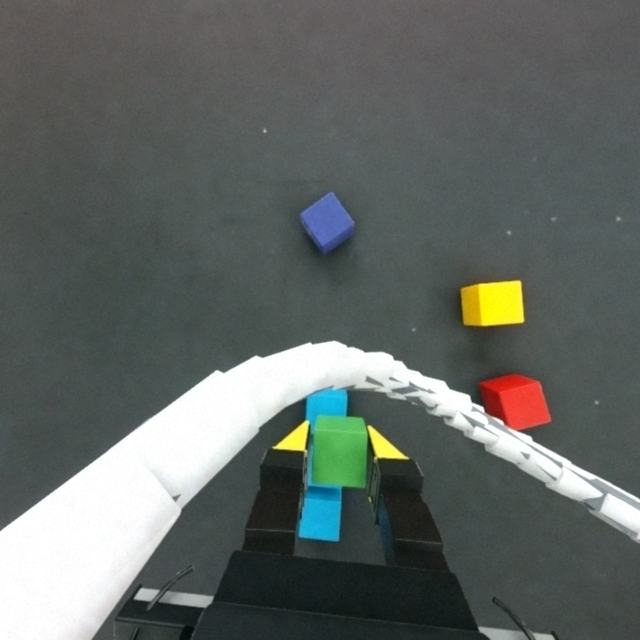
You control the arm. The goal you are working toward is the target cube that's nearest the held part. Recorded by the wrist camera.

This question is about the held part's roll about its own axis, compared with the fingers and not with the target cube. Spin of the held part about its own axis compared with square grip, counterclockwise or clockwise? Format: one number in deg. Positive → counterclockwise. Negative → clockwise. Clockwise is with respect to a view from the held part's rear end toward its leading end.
1
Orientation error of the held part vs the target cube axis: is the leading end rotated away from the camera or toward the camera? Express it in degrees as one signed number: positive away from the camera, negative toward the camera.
4
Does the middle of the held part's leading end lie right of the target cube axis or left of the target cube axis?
Right
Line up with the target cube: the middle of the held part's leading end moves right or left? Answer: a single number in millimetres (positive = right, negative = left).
-9.8
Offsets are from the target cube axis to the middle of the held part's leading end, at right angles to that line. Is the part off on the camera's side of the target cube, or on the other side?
the other side
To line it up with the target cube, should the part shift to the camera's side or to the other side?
the camera's side
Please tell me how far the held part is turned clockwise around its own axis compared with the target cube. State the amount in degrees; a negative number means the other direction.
-1
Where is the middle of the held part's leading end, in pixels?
[338, 439]
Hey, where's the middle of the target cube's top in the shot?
[325, 415]
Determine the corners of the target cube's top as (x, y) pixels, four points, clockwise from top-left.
[307, 393], [347, 397], [344, 437], [304, 433]
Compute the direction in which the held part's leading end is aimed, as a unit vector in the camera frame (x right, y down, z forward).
[0.06, 0.06, 1.00]
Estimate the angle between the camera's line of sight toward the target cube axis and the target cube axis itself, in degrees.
19 degrees
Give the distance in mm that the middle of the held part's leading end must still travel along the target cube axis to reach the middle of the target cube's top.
26.8 mm
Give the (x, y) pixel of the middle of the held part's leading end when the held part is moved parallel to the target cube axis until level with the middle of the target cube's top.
[338, 424]
